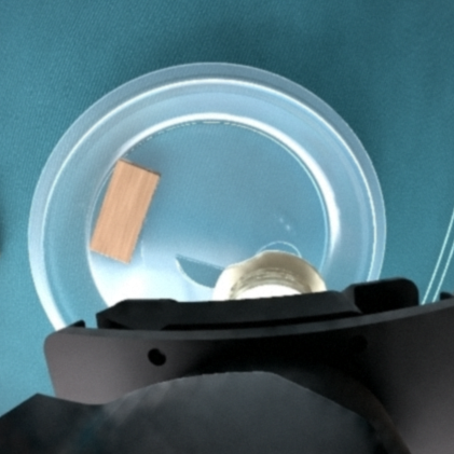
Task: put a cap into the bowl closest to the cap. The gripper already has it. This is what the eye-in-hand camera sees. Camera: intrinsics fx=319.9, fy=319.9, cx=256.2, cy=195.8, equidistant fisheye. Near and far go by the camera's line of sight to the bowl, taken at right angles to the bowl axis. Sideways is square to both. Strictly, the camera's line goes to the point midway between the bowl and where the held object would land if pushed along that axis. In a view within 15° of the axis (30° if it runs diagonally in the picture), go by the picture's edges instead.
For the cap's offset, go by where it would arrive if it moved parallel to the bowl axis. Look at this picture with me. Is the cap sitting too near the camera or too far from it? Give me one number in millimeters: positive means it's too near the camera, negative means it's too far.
-22.9 mm

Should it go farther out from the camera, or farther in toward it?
Farther in toward the camera, 22.9 mm.

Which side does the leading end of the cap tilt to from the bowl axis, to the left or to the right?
Right

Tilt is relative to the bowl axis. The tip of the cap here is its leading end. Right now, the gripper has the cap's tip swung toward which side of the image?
Right

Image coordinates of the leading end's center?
(270, 302)

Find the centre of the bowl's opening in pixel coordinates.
(219, 268)

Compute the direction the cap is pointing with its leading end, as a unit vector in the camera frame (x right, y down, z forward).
[0.02, -0.21, 0.98]

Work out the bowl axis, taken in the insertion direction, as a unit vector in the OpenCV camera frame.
[-0.25, -0.17, 0.95]

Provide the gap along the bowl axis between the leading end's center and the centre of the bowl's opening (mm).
21.0 mm

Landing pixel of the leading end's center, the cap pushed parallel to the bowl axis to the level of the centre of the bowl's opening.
(260, 286)

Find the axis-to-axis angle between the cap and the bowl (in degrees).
16 deg
